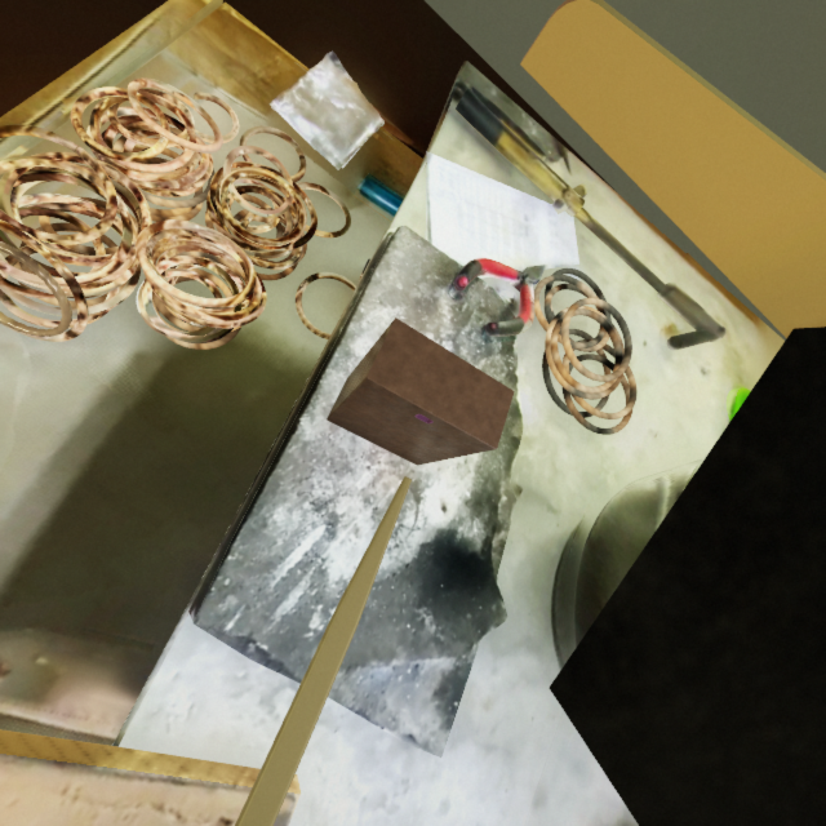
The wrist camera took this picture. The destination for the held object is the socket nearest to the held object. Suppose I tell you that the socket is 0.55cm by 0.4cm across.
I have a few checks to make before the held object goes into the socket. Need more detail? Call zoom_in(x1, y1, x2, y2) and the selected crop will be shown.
zoom_in(320, 390, 510, 580)
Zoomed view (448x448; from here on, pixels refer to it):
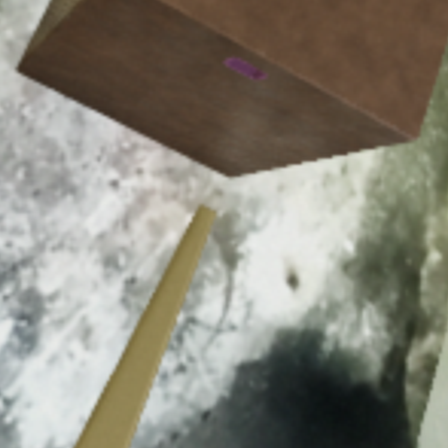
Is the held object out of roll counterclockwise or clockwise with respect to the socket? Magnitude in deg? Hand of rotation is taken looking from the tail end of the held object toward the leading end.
Unclear from this view: probably between 21° clockwise and 23° counterclockwise. A closer look or another angle would help.
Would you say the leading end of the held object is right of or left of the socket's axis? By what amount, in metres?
Right, 0.0023 m
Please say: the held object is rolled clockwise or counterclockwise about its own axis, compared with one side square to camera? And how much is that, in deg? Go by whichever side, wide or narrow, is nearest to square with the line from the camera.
Unclear from this view: somewhere between 48° clockwise and 3° clockwise. I'd look again from closer, or from another side.
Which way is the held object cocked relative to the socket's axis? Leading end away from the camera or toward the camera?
Away
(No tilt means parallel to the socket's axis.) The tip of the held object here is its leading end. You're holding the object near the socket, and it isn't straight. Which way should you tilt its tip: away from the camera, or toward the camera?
toward
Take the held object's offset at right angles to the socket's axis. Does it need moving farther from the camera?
Yes.
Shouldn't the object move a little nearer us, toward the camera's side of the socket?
No
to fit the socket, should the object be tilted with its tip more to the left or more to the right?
left
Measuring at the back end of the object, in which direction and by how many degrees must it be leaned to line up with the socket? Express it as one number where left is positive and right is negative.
-3°
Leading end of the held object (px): (207, 209)
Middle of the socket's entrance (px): (245, 68)
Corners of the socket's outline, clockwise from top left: (224, 63), (235, 57), (266, 74), (254, 79)
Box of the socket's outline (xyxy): [224, 57, 266, 79]
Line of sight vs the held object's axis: 74°
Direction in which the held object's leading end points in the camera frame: [0.39, -0.82, 0.42]
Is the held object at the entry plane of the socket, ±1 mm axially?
No
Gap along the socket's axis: 0.0233 m
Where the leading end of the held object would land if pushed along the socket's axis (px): (266, 58)
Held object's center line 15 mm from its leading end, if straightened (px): (165, 318)
